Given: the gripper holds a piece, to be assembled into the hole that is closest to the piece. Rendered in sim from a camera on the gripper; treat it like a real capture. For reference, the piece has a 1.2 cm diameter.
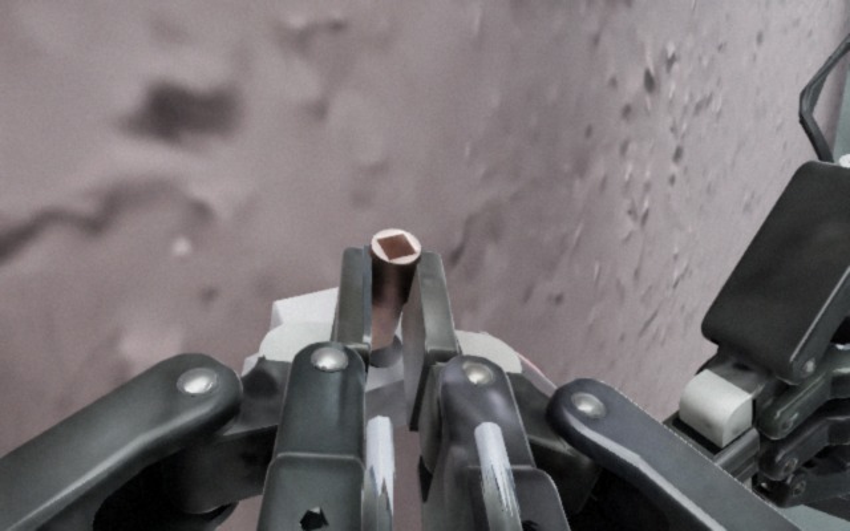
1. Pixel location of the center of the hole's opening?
x=379, y=346

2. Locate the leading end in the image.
x=377, y=339

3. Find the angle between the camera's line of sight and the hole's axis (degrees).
33°

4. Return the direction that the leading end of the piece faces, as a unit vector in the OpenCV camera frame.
[-0.19, 0.70, 0.69]

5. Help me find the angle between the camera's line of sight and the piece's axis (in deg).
38°

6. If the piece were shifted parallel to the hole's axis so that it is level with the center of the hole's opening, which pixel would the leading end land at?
x=371, y=353

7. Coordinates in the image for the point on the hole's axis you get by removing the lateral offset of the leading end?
x=385, y=332

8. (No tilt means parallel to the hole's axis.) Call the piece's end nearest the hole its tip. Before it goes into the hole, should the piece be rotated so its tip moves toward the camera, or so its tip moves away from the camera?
It should be rotated so its tip moves away from the camera.

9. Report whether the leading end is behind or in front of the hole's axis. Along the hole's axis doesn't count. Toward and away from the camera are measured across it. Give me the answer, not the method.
in front

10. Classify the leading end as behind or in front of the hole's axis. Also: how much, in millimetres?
in front, 3 mm

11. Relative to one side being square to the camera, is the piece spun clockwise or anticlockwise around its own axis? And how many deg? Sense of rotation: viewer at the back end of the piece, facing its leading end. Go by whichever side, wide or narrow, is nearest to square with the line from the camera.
anticlockwise, 34°

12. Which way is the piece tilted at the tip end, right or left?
Right

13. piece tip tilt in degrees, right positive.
6

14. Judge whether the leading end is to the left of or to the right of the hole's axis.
left
